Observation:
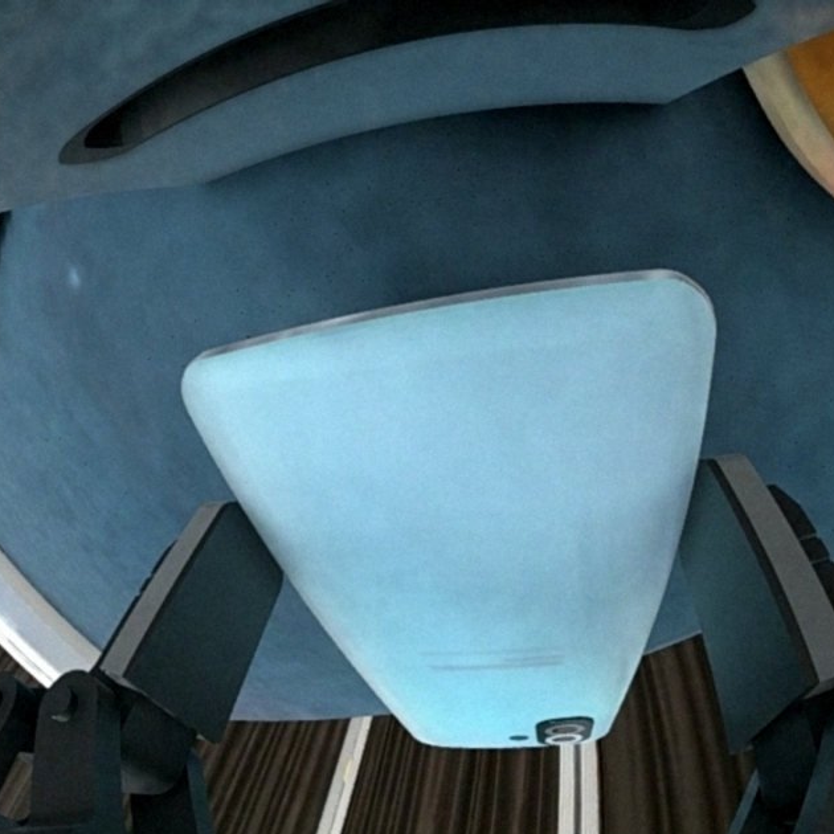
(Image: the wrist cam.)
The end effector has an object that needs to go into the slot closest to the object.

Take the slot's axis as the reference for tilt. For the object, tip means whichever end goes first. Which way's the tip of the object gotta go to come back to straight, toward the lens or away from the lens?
Away
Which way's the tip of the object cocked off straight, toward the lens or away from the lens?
Toward
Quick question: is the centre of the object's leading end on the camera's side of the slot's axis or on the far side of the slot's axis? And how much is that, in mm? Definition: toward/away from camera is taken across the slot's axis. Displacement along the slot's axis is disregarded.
0.3 mm to the far side
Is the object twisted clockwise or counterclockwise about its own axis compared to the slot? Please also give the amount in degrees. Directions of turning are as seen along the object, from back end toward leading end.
1 degree clockwise
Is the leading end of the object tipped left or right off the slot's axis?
left
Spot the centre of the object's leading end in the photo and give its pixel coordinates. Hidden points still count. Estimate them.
[403, 305]
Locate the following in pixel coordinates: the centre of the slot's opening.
[348, 30]
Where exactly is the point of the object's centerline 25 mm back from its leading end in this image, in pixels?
[448, 474]
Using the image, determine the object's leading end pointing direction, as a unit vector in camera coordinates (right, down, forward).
[-0.24, -0.82, -0.52]
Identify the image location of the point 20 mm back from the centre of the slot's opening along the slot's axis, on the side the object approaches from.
[379, 193]
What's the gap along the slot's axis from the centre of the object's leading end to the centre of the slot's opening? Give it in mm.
33.0 mm
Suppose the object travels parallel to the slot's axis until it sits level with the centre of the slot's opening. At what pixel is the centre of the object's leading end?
[351, 31]
